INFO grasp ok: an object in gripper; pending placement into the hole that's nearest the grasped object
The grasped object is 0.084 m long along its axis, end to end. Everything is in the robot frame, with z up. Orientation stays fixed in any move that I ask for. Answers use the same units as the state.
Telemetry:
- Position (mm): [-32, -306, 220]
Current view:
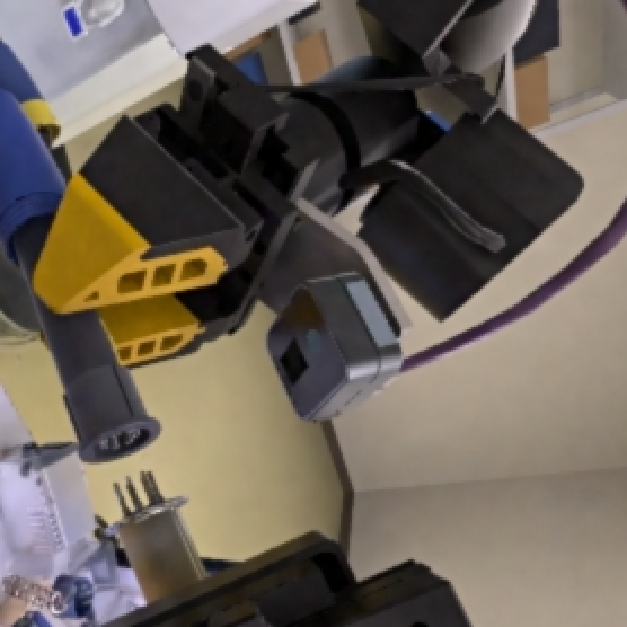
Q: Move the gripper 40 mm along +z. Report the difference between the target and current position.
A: [0, 0, 40]
